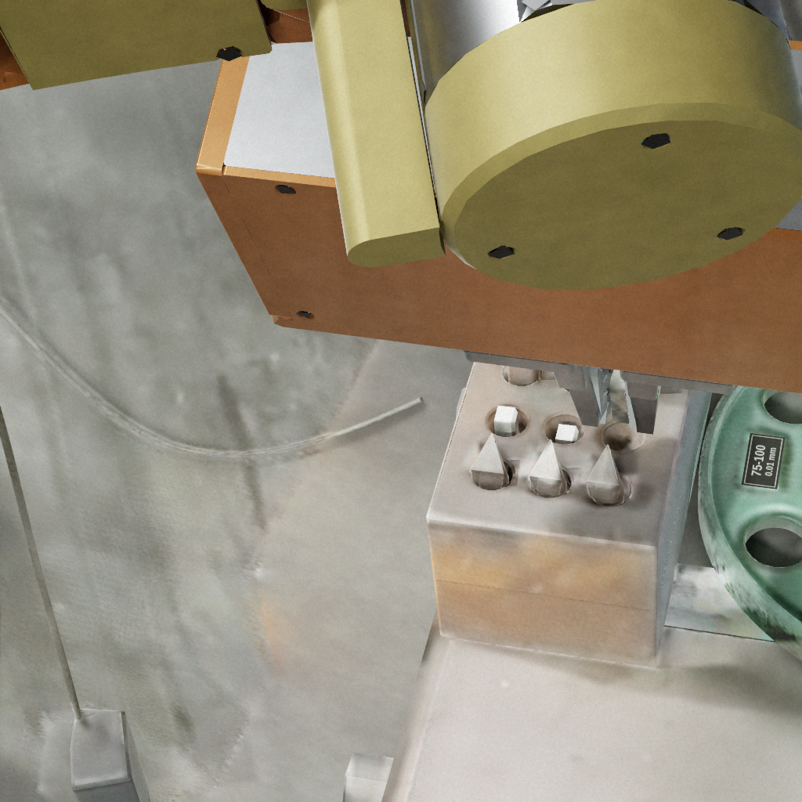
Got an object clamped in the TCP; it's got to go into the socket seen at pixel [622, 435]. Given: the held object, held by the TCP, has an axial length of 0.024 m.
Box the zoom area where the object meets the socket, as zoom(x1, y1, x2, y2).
zoom(490, 290, 740, 540)
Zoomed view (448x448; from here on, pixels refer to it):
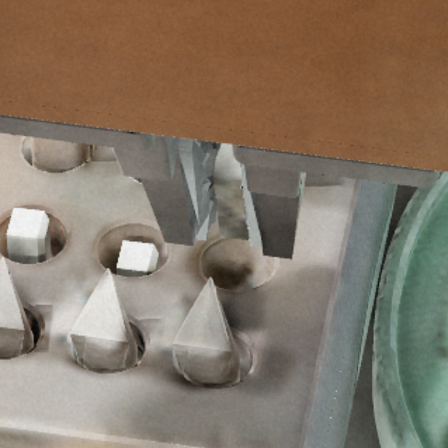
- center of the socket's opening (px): (237, 260)
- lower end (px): (241, 221)
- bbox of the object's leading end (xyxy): [219, 202, 263, 241]
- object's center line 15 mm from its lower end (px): (237, 183)
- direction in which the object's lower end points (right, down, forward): [0.14, 0.39, 0.91]
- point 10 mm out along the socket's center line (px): (237, 218)
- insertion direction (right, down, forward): [0.08, 0.68, 0.73]
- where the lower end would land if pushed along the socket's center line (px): (241, 288)
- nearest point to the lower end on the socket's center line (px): (237, 193)
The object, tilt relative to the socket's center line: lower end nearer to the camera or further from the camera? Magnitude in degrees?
20 degrees further
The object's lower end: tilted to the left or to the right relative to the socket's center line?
right
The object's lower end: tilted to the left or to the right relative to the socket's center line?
right
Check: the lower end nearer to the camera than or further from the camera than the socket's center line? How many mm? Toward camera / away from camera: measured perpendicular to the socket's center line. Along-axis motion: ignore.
6.0 mm nearer
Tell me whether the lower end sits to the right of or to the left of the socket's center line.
right
